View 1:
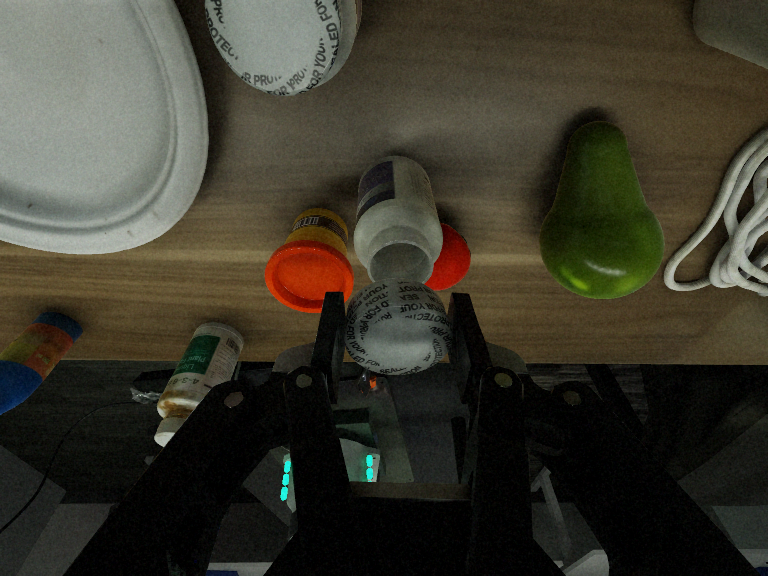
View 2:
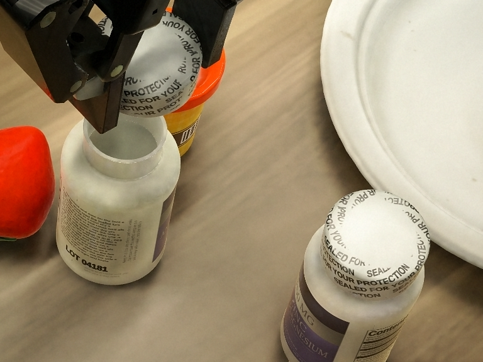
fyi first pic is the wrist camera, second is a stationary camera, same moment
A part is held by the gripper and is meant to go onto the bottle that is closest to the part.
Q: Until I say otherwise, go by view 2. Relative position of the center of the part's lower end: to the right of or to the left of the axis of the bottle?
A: Right

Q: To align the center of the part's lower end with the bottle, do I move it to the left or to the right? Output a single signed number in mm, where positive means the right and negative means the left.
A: -3.7

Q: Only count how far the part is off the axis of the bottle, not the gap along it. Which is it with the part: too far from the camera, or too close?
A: Too far from the camera, 1.6 mm.

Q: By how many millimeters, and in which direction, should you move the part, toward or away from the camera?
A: 1.6 mm toward the camera
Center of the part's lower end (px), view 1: (394, 312)
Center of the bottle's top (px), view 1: (400, 268)
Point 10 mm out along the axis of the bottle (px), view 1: (401, 282)
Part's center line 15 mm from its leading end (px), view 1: (396, 340)
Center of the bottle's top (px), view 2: (125, 127)
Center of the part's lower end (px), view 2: (142, 75)
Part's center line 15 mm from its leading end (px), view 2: (146, 50)
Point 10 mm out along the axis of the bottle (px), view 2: (127, 112)
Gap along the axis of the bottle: 31.2 mm
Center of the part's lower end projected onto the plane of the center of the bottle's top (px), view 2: (135, 125)
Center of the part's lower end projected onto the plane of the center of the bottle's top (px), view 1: (392, 265)

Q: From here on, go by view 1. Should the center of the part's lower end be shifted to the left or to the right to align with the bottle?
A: Right

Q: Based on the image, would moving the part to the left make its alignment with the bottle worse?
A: Yes
